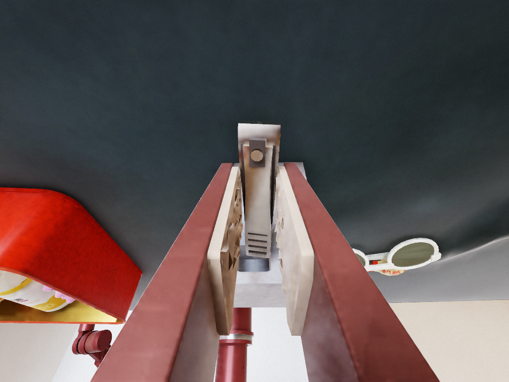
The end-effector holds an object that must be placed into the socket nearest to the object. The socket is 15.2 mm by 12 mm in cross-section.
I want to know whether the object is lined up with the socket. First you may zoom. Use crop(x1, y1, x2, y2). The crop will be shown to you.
crop(200, 190, 320, 310)
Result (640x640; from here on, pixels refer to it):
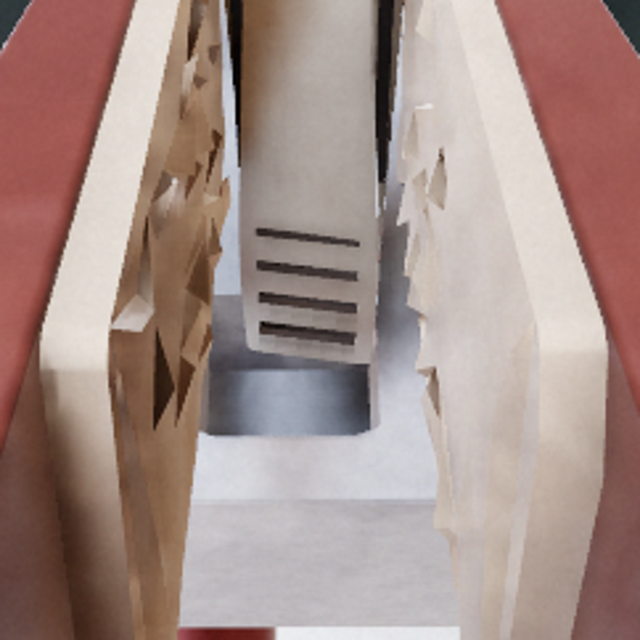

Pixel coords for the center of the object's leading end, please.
(313, 334)

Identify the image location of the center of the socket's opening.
(284, 362)

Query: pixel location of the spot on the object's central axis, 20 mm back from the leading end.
(313, 149)

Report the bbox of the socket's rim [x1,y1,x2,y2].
[187, 293, 381, 437]

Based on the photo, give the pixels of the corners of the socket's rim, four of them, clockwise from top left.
(196, 294), (374, 293), (381, 436), (187, 437)

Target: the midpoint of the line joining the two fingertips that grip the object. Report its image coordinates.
(311, 34)

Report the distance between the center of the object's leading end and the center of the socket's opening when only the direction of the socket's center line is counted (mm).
4.4

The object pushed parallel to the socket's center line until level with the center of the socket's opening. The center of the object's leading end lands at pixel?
(314, 358)

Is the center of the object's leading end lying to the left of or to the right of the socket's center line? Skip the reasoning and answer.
Right

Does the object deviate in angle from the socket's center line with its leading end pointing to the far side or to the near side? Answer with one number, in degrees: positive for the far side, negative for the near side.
-12

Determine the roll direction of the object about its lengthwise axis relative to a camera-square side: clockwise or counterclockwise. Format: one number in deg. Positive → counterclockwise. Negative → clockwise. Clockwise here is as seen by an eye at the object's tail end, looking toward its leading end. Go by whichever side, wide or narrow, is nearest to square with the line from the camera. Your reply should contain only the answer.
-8

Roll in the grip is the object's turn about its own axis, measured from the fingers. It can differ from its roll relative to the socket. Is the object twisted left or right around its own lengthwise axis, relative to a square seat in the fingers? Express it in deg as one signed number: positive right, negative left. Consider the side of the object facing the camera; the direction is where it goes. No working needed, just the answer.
-9

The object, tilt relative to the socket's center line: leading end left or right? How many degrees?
1° left

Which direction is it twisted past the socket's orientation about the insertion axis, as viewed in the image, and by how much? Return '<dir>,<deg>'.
clockwise,8

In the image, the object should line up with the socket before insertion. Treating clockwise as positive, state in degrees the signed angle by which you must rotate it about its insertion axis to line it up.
-8°
